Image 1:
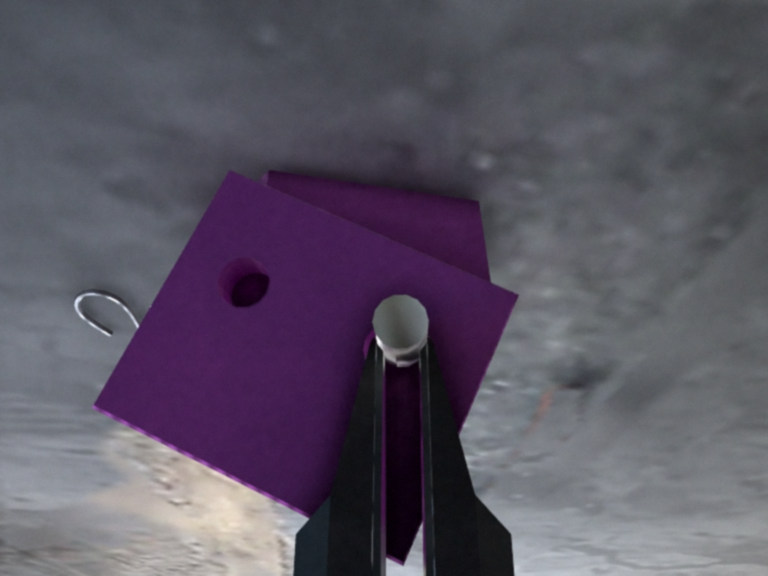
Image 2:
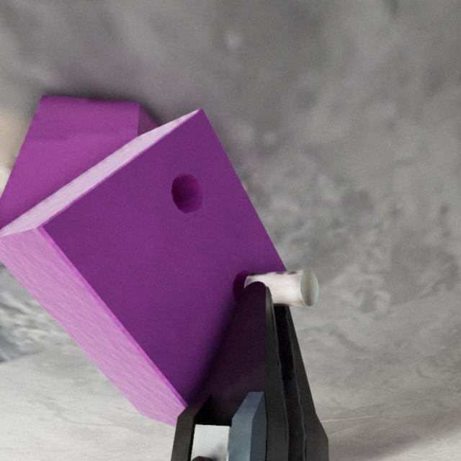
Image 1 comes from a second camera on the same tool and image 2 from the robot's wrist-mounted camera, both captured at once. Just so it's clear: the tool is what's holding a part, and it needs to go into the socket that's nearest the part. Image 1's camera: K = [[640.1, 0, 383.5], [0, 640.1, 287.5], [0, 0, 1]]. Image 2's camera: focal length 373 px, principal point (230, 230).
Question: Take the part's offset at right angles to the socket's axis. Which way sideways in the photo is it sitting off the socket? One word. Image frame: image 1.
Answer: right
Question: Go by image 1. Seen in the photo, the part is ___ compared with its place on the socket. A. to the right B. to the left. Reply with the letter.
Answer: A
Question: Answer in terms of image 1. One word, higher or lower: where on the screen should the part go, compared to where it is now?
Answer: lower
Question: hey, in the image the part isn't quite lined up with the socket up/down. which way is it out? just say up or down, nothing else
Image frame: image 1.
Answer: up
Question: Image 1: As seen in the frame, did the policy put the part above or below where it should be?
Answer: Above
